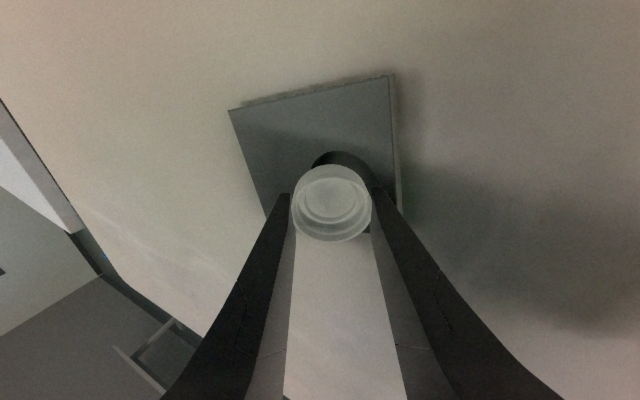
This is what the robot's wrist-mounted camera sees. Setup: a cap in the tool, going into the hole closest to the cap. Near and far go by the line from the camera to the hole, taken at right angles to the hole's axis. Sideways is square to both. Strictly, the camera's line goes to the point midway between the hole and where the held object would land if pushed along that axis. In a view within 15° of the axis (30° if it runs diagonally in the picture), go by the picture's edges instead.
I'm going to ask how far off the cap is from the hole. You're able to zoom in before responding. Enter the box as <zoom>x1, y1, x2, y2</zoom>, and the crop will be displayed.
<zoom>280, 140, 430, 290</zoom>
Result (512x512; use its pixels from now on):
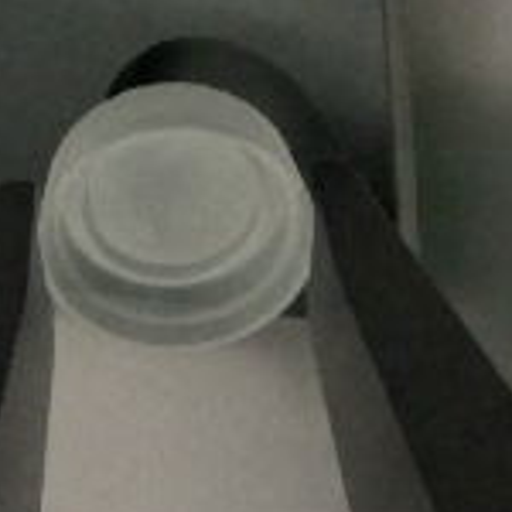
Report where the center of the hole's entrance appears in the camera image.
(208,157)
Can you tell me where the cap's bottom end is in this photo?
(170,192)
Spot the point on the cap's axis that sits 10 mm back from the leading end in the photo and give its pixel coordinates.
(175,242)
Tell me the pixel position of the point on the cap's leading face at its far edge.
(111,275)
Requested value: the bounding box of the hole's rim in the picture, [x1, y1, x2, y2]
[100, 37, 331, 263]
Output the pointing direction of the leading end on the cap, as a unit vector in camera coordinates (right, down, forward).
[-0.02, -0.56, 0.83]
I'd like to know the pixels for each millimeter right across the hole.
7.7
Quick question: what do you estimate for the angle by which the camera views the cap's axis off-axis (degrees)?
33.4
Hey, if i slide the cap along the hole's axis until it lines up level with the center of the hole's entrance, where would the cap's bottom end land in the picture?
(204,155)
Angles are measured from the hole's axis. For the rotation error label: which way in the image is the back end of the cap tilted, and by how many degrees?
Right, 24.0°
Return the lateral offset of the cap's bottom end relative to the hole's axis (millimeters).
1
